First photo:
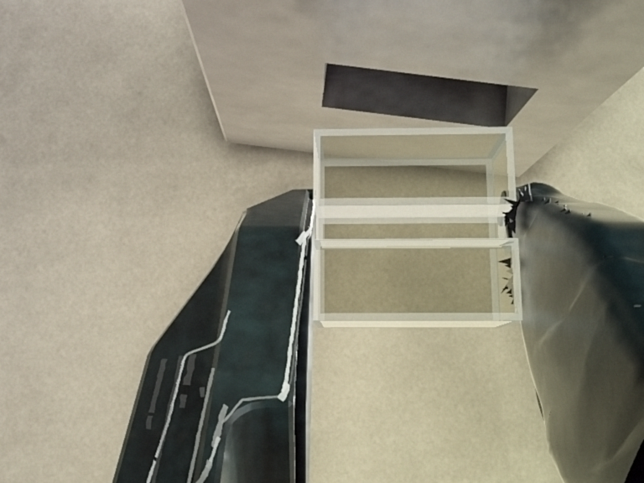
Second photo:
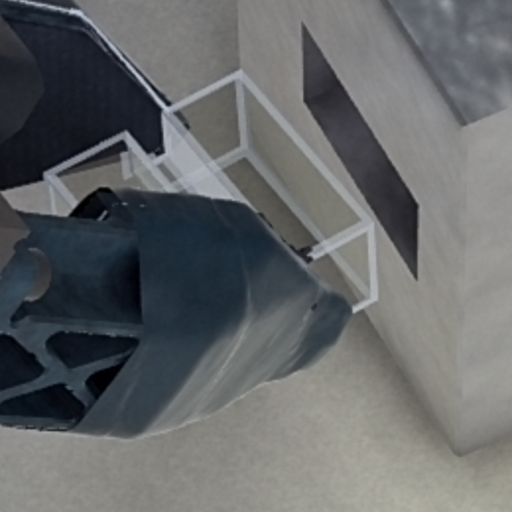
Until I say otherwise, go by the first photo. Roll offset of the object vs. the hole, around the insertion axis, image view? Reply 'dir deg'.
ccw 4
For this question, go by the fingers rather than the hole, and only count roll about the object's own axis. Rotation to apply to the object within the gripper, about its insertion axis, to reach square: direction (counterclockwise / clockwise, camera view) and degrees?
clockwise, 3°
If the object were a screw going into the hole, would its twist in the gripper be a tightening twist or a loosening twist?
It would be a loosening twist of 3 degrees.
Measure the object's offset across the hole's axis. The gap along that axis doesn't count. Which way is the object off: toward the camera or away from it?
Away from the camera, 4 mm.
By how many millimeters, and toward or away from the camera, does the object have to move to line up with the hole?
4 mm toward the camera.
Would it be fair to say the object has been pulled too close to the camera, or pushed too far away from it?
pushed
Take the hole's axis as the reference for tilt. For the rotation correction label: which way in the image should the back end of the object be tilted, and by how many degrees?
Left, 6°
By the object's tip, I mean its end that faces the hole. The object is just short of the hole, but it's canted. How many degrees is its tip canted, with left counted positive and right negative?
+6°
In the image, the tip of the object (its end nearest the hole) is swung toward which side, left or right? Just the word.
left
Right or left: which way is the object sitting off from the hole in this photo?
left
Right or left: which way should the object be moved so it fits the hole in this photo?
right
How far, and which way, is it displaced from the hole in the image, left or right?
1 mm left
